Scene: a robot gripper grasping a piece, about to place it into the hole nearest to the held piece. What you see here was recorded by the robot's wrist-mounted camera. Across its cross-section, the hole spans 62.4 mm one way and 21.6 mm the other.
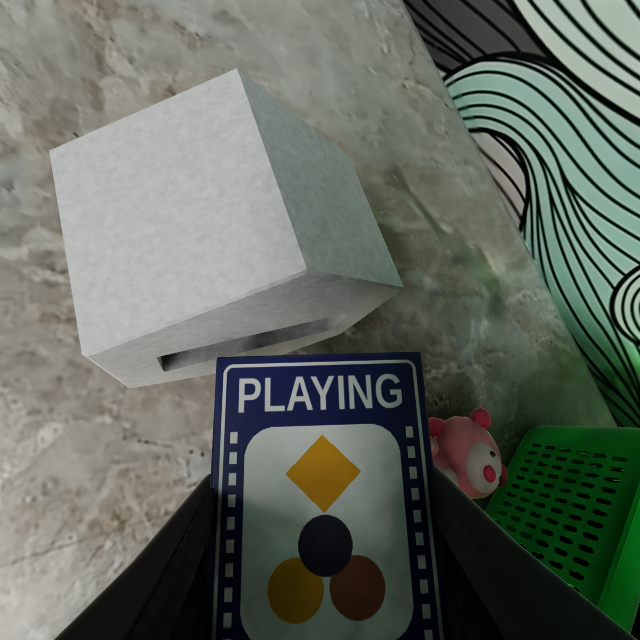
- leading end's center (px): (319, 357)
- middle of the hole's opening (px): (261, 340)
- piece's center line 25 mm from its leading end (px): (321, 439)
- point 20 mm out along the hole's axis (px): (278, 398)
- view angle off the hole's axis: 78°
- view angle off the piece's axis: 83°
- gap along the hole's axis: 12 mm
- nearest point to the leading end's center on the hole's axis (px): (271, 374)
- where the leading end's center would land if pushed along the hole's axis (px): (307, 323)
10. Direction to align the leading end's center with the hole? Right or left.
left
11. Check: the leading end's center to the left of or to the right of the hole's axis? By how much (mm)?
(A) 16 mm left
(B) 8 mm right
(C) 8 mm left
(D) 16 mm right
D
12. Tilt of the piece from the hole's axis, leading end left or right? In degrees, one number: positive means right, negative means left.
17
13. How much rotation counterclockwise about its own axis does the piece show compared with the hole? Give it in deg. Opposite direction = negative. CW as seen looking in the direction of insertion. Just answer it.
20
